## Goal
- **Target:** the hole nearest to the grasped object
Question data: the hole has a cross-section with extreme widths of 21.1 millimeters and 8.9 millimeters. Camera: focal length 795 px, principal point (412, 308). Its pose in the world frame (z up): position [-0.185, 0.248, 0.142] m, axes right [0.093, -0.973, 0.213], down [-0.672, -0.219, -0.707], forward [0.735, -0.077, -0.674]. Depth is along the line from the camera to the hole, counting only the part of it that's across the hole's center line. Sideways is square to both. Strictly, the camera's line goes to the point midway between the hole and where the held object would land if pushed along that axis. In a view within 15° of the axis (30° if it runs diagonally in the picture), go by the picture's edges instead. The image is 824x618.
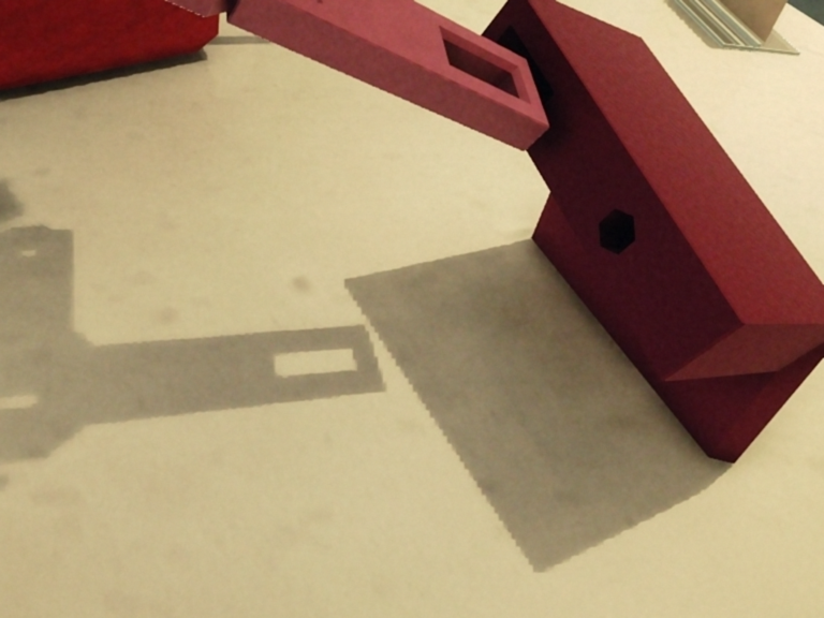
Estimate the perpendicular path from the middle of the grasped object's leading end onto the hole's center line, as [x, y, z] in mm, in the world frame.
[8.2, 4.8, 2.6]
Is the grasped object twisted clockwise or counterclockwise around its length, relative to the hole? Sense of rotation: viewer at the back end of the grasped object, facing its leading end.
clockwise
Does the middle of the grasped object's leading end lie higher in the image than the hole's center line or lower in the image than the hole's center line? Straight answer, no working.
lower
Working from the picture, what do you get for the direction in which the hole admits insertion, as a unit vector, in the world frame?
[0.55, -0.78, -0.30]
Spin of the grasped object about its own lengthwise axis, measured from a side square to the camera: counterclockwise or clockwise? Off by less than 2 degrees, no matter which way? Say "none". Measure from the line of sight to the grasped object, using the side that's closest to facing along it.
clockwise
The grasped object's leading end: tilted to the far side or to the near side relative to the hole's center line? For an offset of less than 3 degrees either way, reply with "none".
near side
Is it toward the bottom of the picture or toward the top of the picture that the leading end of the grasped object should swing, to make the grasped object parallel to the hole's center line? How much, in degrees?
8 degrees up
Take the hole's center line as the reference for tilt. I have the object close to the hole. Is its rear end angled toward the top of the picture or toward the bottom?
Top
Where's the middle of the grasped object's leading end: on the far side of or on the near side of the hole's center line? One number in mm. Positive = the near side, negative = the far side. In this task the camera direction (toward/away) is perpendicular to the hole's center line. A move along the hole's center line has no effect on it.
8.1
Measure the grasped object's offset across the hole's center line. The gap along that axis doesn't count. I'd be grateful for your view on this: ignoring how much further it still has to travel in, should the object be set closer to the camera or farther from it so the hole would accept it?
farther
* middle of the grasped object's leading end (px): (525, 105)
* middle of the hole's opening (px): (518, 73)
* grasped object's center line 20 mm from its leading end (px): (449, 68)
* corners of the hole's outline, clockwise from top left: (510, 23), (554, 92), (526, 124), (485, 55)
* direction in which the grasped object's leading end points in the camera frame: [0.80, 0.20, 0.56]
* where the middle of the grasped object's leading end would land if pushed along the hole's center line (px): (537, 108)
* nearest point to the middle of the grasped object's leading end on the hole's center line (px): (506, 69)
